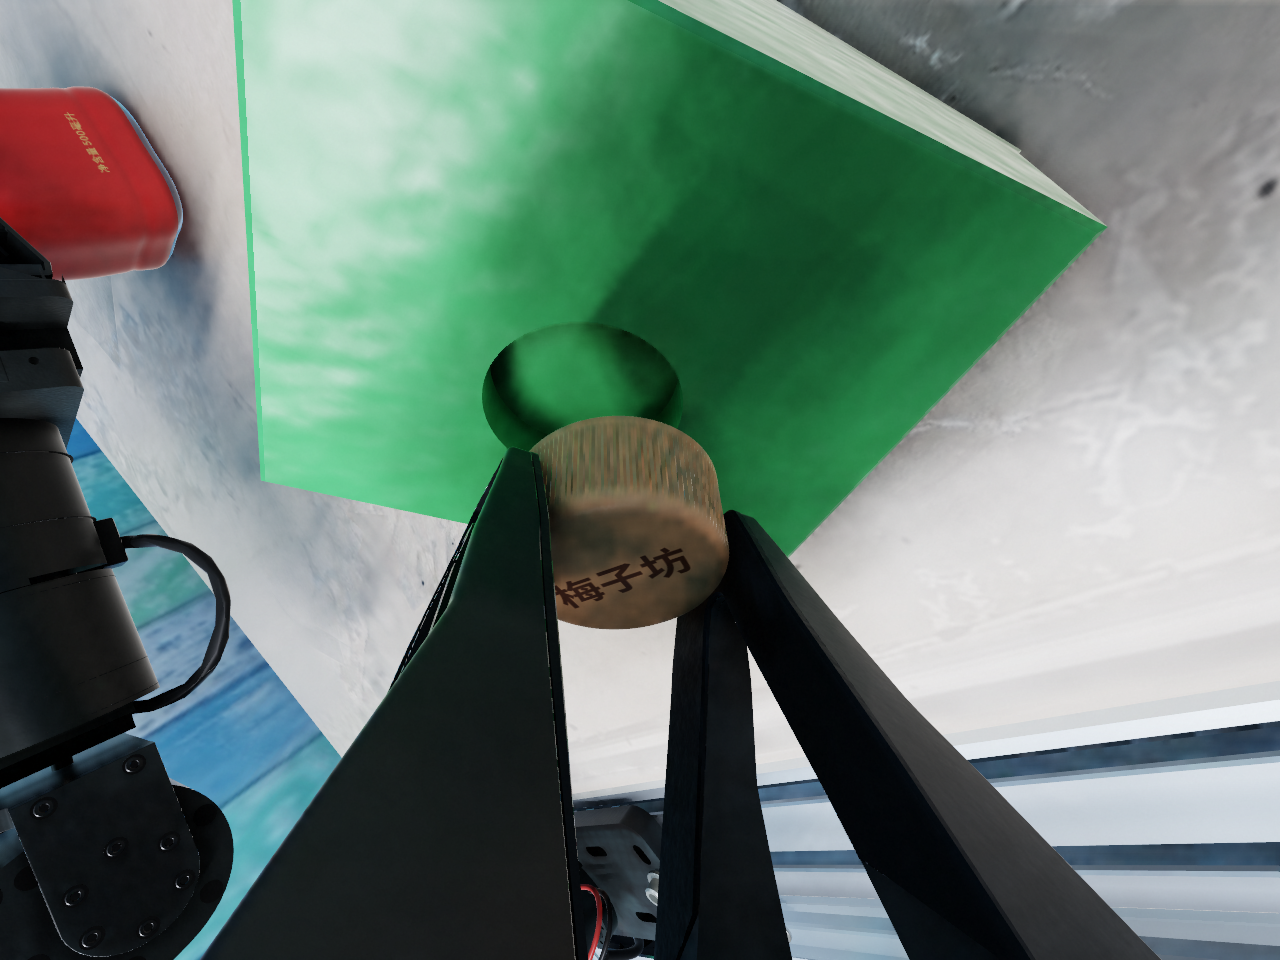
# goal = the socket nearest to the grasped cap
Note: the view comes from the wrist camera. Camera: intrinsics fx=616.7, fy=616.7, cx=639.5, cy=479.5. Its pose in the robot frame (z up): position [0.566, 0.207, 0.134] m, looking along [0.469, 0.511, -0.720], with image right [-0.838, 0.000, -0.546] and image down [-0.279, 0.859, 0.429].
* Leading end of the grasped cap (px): (616,492)
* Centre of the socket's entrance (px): (583,408)
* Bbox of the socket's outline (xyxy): [482, 322, 682, 476]
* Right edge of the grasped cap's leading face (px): (716,493)
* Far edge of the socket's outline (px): (584,476)
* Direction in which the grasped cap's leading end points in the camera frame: [-0.05, -0.71, 0.70]
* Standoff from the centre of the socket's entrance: 15.3 mm
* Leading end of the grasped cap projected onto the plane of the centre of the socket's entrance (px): (616,424)
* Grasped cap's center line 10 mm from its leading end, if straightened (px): (617,546)

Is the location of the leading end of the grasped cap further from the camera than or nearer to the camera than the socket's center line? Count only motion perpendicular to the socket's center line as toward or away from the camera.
Further

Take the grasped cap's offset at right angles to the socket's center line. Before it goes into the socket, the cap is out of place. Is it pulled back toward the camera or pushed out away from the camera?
Pushed out

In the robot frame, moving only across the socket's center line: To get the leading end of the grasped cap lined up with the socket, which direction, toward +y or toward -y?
-y

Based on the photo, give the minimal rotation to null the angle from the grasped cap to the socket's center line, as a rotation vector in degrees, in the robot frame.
[-1, 1, -1]

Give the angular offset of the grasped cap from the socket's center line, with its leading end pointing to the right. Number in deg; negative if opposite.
-0.9

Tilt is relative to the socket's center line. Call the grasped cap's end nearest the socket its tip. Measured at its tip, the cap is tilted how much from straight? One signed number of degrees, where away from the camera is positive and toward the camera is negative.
+1.7°

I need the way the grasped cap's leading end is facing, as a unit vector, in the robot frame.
[0.57, -0.25, -0.78]

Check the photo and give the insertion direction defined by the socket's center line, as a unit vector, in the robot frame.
[0.55, -0.28, -0.79]
